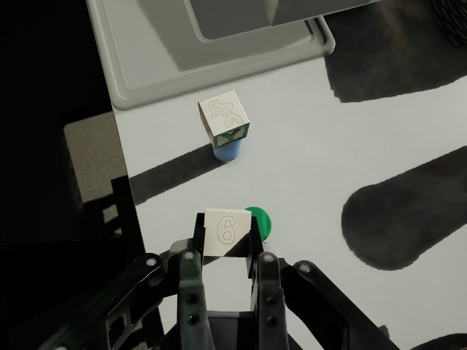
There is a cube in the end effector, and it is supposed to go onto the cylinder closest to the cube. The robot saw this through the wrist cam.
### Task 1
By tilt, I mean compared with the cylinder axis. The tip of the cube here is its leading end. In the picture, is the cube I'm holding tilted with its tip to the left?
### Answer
Yes
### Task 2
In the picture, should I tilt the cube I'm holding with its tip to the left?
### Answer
No
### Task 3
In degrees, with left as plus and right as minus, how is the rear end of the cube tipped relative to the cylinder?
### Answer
-3.4°
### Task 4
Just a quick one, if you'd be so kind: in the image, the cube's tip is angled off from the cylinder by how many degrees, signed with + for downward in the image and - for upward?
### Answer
-7.8°
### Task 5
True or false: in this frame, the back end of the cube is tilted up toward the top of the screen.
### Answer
False
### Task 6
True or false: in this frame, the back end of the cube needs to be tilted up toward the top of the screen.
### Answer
True
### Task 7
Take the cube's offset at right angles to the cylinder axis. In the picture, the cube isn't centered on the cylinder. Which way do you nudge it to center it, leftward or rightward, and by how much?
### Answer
Rightward, 24 mm
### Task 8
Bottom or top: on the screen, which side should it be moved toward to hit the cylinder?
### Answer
top
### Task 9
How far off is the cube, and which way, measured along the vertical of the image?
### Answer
3 mm toward the bottom
